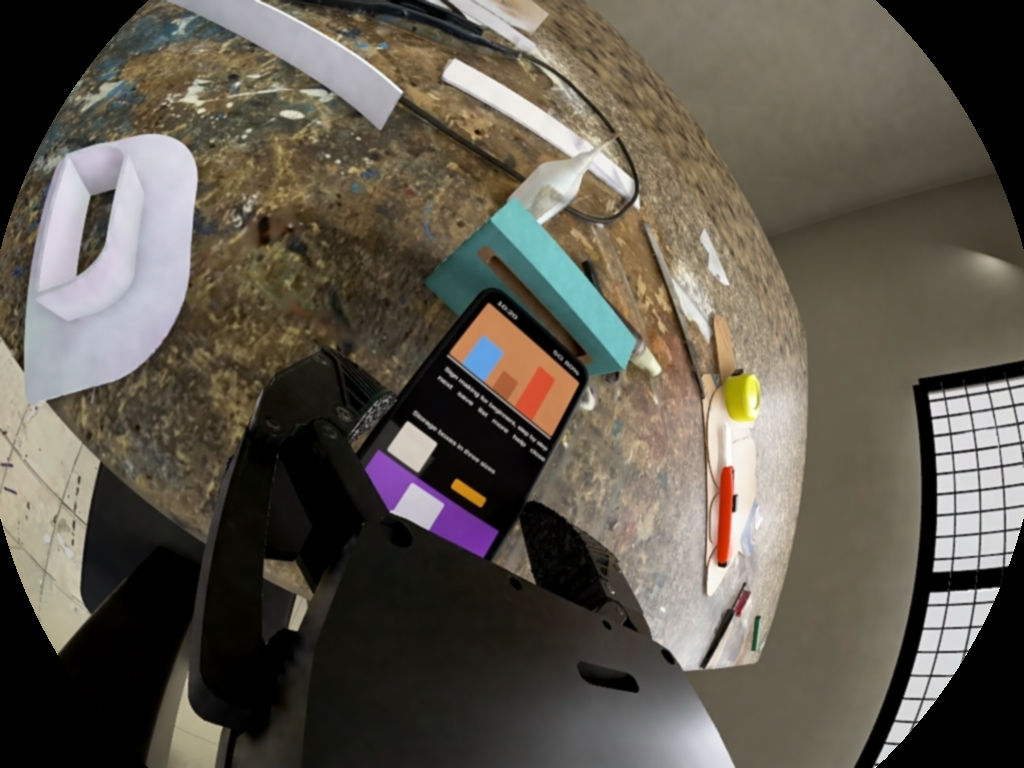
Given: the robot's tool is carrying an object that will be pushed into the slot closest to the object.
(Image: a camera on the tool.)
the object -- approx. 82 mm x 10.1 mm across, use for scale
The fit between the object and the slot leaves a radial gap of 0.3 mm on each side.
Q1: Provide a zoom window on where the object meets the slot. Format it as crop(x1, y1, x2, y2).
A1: crop(310, 160, 790, 640)
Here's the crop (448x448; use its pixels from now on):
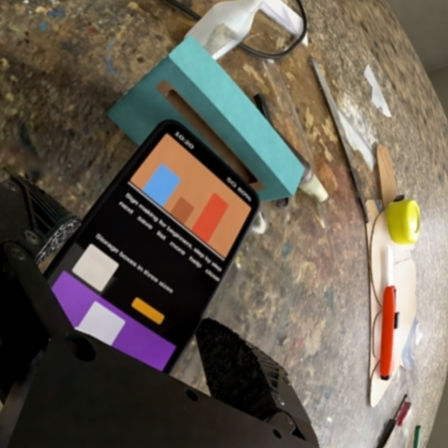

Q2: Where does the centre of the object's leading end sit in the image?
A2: (216, 158)

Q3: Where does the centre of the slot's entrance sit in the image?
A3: (213, 139)

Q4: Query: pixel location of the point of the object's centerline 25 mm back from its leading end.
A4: (197, 188)

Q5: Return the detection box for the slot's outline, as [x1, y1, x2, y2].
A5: [165, 89, 256, 183]

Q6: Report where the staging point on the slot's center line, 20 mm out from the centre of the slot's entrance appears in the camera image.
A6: (198, 161)

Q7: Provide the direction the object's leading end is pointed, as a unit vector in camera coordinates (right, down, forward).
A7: [0.48, -0.76, 0.44]

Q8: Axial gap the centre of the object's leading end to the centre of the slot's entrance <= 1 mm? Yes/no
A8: No

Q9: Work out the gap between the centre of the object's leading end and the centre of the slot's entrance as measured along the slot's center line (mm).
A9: 10.4

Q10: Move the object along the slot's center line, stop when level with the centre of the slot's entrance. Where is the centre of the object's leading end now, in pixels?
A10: (223, 147)

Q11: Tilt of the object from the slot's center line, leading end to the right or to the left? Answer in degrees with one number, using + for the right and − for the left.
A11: 0

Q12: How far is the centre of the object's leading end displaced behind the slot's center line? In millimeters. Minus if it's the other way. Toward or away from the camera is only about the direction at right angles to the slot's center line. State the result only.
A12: 1.6

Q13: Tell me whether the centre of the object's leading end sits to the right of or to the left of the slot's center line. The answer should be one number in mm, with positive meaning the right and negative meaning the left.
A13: 8.0

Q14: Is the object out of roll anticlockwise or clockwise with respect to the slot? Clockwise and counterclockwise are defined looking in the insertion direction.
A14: Anticlockwise

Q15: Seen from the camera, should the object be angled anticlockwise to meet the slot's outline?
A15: No

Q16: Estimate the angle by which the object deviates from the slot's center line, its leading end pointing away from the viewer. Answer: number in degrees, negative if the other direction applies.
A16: 0
